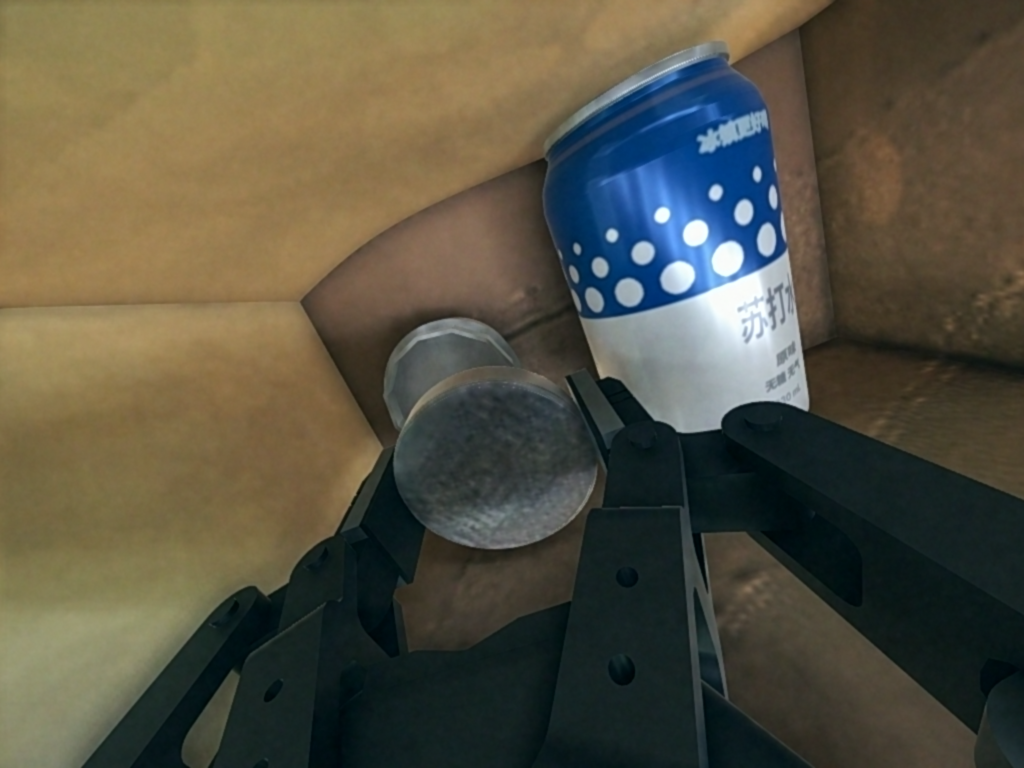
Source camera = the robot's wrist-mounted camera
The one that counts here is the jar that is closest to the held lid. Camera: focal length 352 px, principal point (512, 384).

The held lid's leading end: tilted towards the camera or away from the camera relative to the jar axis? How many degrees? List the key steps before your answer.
If it were straight, the held lid would be seen about 29° from end-on
It's seen about 34° from end-on
Its rear end leans 34 - 29 = 5° away from the camera, so its leading end points towards the camera
Final answer: 5 degrees towards
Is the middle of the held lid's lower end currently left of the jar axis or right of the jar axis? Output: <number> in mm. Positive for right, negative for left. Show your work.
Leading end at (496, 451), jar at (453, 397)
Gap along the axis ≈ 26.7 mm
Pushed straight on, it lands at (495, 416)
Its miss has a component of 45.0 px right
Scale that way ≈ 2.7 px/mm
Offset = 45.0 / 2.7 = 16.7 mm
Final answer: 16.7
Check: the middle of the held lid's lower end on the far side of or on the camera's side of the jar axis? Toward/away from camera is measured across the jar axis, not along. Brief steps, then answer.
Leading end at (496, 451), jar at (453, 397)
Gap along the axis ≈ 26.7 mm
Pushed straight on, it lands at (495, 416)
Its miss has a component of 14.5 px away from the camera
Scale that way ≈ 2.5 px/mm
Offset = 14.5 / 2.5 = 5.8 mm
Final answer: far side
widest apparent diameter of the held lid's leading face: 186 px
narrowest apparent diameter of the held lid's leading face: 157 px
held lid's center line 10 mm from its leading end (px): (496, 471)
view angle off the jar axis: 21 degrees
